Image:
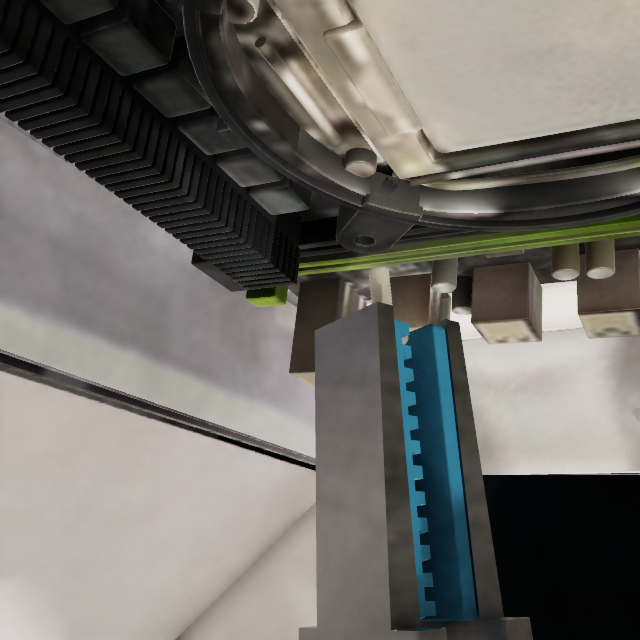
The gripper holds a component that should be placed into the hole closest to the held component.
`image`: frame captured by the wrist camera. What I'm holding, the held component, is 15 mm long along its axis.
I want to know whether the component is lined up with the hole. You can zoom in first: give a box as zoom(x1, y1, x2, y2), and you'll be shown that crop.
zoom(300, 160, 490, 350)
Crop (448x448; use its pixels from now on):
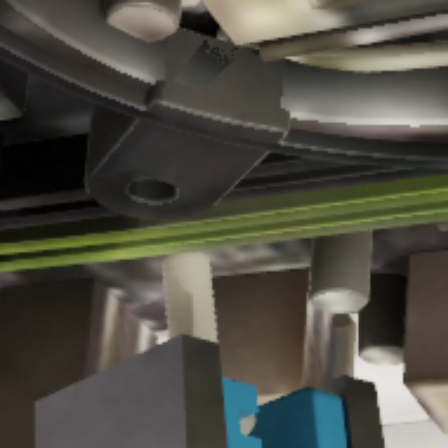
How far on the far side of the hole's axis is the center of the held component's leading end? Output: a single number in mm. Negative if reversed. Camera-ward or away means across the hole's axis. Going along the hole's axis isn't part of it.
-9
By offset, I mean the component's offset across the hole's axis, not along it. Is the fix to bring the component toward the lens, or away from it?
Away from the lens, 9 mm.
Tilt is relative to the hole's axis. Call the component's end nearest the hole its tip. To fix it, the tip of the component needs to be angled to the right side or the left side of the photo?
It needs to be angled to the right side.
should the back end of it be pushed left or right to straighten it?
left
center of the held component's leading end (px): (185, 257)
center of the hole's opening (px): (152, 192)
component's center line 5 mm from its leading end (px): (190, 315)
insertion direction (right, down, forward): [0.10, -0.94, 0.34]
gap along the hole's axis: 10 mm
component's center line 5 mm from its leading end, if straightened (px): (180, 315)
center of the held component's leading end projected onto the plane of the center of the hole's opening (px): (193, 145)
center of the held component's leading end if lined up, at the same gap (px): (143, 298)
